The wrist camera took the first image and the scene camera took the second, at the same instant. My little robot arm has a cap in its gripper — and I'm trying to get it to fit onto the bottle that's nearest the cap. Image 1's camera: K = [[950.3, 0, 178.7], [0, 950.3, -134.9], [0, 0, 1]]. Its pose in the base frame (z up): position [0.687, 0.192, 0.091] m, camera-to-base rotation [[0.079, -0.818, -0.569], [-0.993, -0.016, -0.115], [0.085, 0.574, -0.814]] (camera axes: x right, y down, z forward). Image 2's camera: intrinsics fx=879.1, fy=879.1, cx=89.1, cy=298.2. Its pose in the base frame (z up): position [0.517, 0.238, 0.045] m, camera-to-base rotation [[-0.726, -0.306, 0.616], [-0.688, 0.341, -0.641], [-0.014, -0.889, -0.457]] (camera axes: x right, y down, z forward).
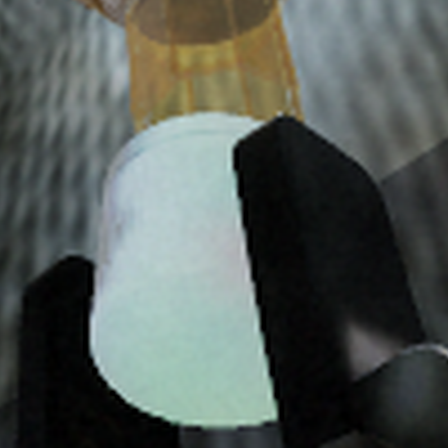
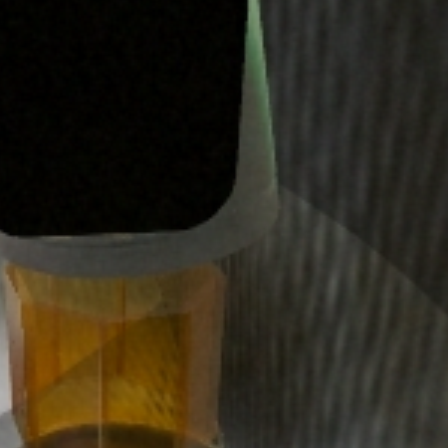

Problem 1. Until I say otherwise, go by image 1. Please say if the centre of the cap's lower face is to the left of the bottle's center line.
yes

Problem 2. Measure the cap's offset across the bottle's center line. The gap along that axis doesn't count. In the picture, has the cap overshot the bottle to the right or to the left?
It has overshot to the left.

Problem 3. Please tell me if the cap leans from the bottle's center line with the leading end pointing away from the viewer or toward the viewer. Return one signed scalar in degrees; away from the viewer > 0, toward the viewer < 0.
6

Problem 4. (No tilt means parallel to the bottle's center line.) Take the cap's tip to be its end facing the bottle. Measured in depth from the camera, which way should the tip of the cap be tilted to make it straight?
Toward the camera

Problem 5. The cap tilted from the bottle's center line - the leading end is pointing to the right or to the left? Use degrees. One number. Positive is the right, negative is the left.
4

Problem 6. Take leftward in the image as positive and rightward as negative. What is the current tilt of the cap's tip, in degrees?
-4°

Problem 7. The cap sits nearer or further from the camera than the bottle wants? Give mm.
Further, 4 mm.

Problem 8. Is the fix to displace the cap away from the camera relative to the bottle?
No
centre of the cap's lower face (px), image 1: [212, 194]
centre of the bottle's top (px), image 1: [220, 125]
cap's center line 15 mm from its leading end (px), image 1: [215, 289]
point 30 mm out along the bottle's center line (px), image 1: [250, 327]
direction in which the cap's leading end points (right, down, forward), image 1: [0.00, -0.50, 0.87]
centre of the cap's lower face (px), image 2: [131, 216]
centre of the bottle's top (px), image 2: [113, 271]
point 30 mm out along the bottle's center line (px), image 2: [112, 1]
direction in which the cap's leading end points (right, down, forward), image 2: [0.14, 0.88, 0.46]
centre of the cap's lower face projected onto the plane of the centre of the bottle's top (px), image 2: [130, 286]
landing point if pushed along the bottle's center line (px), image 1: [205, 144]
